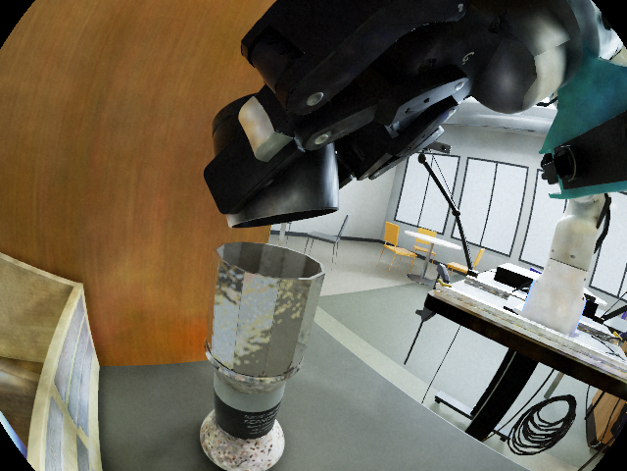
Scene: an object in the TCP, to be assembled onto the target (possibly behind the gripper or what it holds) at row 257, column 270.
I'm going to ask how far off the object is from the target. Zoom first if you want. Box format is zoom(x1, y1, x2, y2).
zoom(160, 90, 380, 310)
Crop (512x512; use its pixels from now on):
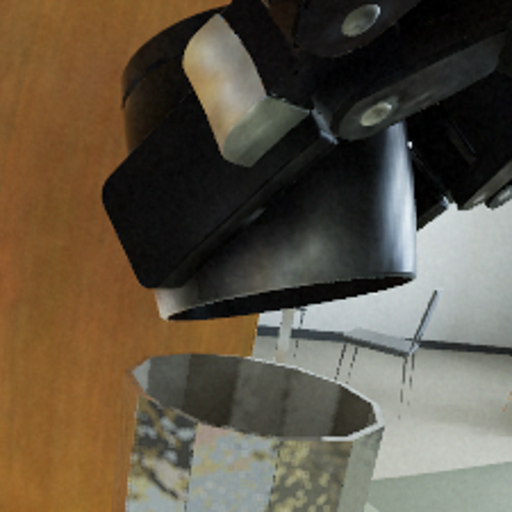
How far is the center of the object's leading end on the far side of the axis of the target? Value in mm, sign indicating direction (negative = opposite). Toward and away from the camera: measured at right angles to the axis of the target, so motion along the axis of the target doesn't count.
8
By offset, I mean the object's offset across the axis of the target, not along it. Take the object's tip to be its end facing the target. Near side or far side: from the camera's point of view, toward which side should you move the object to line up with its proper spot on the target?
Near side
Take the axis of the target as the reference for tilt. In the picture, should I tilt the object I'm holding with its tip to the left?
Yes
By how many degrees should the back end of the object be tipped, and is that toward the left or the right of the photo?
21°, toward the right.
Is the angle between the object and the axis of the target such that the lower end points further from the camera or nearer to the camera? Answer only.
Nearer
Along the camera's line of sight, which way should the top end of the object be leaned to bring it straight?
Toward the camera
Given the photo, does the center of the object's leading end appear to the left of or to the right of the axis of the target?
Right
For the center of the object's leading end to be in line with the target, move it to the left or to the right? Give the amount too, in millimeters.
3 mm left
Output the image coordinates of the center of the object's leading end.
(290, 301)
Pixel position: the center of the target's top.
(257, 388)
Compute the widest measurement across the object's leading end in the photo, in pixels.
260
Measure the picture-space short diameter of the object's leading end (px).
22
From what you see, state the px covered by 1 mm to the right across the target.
5.3
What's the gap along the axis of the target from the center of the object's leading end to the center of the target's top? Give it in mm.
16 mm
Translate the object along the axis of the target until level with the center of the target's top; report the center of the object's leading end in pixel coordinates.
(274, 380)
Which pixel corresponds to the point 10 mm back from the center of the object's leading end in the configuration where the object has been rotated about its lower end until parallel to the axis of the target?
(300, 251)
